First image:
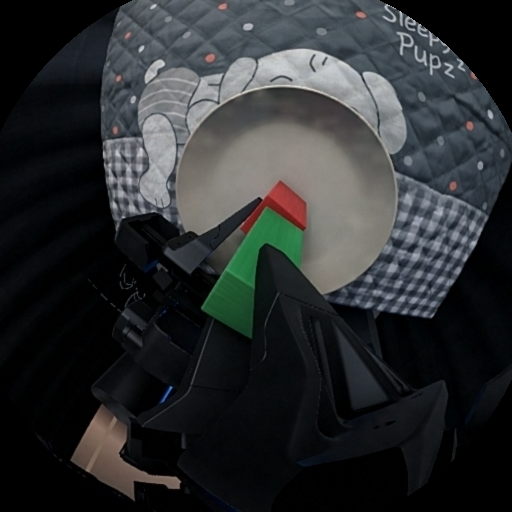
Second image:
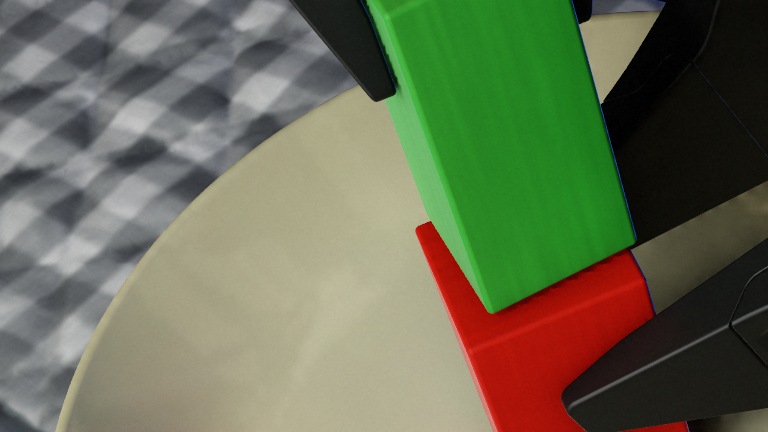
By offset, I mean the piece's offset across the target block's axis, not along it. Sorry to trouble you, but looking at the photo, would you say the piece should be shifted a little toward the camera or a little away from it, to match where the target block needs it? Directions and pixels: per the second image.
toward

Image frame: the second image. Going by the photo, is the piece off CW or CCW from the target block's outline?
It's off 6° CCW.

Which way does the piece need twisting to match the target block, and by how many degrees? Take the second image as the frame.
Clockwise, 6°

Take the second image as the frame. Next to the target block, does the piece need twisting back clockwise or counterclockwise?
clockwise

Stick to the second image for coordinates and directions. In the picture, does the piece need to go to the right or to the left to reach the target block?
It needs to go to the left.

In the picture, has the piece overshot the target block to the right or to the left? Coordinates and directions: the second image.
It has overshot to the right.

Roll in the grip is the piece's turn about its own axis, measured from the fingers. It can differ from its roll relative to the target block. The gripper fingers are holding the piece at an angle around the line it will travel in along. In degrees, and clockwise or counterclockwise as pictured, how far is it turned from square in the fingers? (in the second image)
7 degrees, counterclockwise

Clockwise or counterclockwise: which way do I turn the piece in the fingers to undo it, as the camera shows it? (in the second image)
clockwise
